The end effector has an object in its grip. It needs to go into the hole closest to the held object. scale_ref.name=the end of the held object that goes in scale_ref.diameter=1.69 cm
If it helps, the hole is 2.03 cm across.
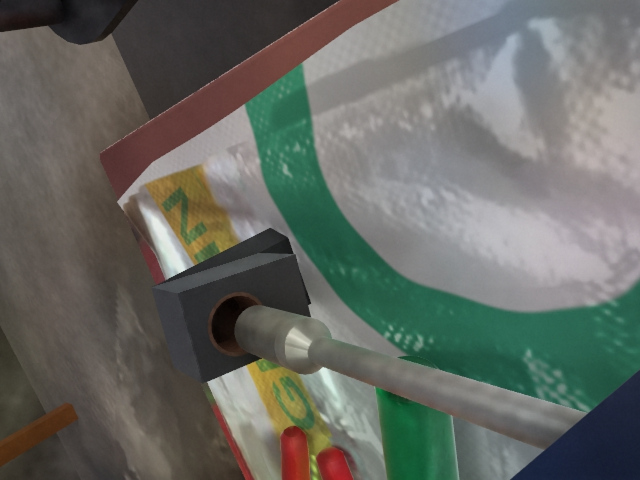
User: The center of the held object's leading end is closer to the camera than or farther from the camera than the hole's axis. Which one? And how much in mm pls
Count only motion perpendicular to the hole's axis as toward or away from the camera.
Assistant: farther, 3.0 mm
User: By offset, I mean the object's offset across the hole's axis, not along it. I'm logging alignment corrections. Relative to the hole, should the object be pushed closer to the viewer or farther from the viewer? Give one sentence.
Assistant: It should be pushed closer to the viewer.
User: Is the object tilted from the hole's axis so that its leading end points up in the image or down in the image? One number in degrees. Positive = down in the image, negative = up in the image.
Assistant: -1.5
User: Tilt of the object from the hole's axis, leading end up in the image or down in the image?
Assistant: up
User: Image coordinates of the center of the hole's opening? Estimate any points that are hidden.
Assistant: (238, 324)
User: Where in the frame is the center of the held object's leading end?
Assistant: (256, 328)
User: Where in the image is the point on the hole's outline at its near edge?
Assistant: (212, 316)
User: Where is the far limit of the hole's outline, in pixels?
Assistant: (262, 331)
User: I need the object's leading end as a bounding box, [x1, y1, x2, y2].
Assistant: [233, 304, 277, 353]
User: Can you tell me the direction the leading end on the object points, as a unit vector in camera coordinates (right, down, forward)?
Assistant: [-0.51, -0.02, 0.86]
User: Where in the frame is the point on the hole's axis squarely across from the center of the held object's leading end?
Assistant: (248, 327)
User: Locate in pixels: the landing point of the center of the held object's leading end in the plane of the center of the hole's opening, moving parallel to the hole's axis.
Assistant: (245, 325)
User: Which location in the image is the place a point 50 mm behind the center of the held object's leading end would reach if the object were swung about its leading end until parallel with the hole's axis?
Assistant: (334, 351)
